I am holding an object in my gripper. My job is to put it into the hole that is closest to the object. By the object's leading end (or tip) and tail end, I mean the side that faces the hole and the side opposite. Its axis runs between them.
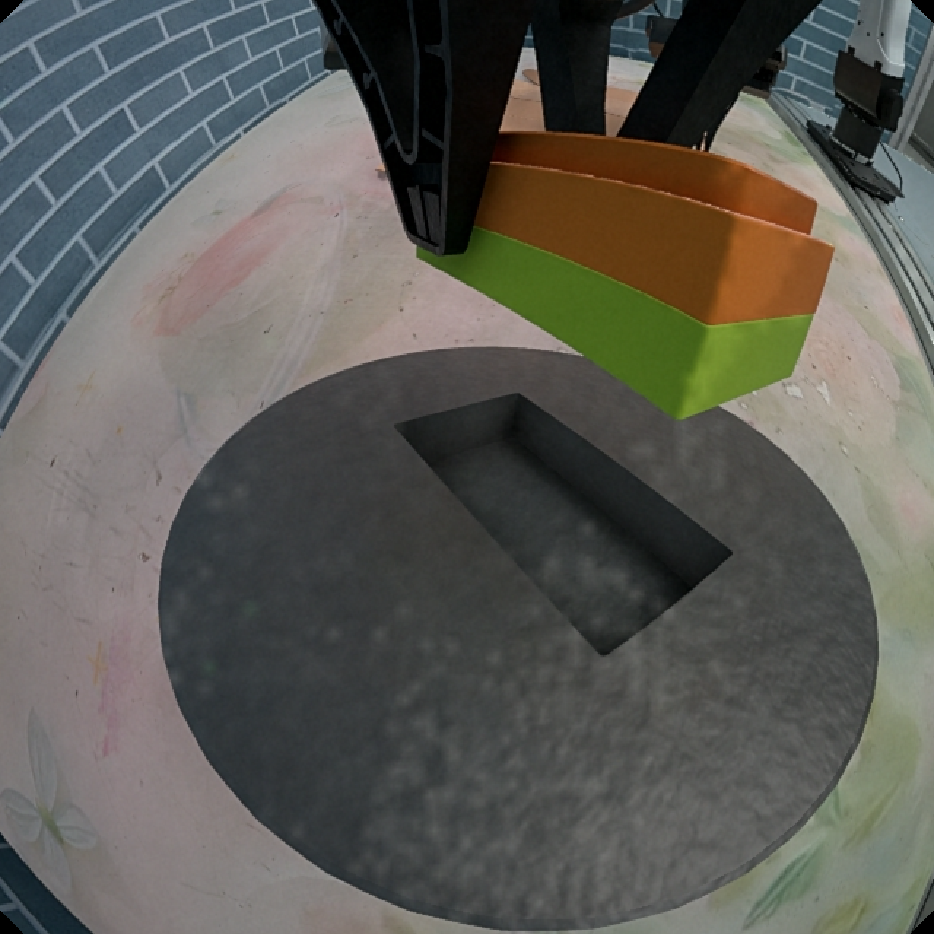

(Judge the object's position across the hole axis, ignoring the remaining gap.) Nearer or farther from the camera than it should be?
farther
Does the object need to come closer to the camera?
Yes.
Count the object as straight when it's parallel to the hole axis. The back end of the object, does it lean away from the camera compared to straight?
No
